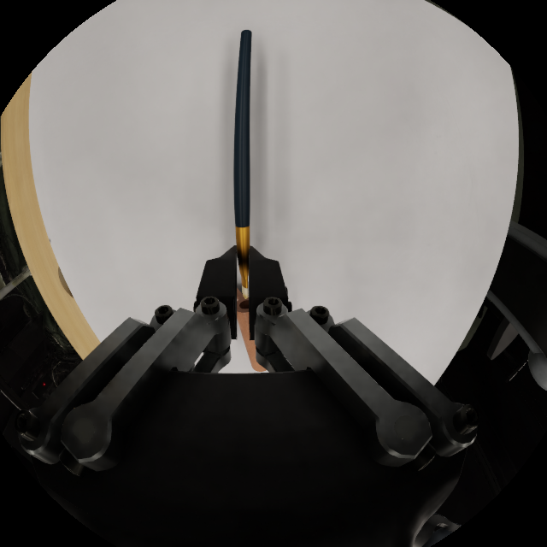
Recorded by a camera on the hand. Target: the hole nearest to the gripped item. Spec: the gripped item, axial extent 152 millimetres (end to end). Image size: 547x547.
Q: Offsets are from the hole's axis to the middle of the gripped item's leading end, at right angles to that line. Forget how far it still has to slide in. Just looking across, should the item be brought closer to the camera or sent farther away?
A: closer

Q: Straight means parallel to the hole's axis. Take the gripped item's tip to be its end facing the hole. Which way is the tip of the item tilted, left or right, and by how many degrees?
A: Left, 8 degrees
